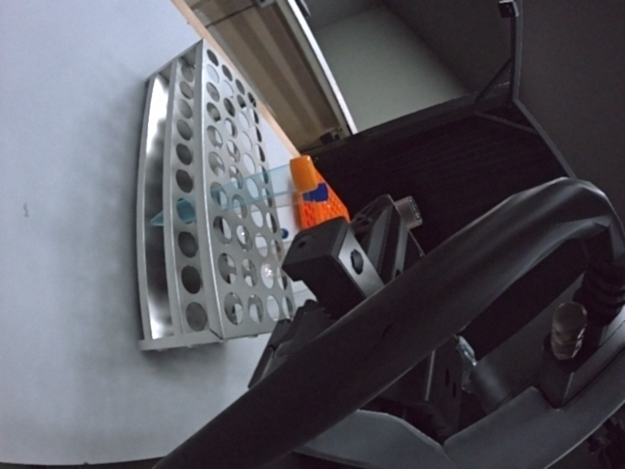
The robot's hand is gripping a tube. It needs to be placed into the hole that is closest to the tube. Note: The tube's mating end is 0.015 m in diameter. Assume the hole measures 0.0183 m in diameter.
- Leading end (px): (264, 270)
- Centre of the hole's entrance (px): (249, 272)
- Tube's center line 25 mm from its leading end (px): (295, 258)
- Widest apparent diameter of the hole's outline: 29 px
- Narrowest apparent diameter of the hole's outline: 14 px
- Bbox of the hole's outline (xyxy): [241, 258, 257, 286]
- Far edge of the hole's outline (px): (256, 270)
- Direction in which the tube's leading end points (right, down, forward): [-0.82, 0.35, 0.45]
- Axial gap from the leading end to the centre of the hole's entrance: 9.3 mm
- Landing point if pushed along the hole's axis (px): (252, 274)
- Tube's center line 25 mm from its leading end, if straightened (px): (300, 260)
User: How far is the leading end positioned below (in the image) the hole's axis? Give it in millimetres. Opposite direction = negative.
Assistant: 1.5
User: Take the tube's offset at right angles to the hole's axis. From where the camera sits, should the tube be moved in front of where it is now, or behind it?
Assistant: in front
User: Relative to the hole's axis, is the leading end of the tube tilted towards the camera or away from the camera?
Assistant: Away
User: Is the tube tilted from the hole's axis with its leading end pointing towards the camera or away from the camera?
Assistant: Away
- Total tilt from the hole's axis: 11°
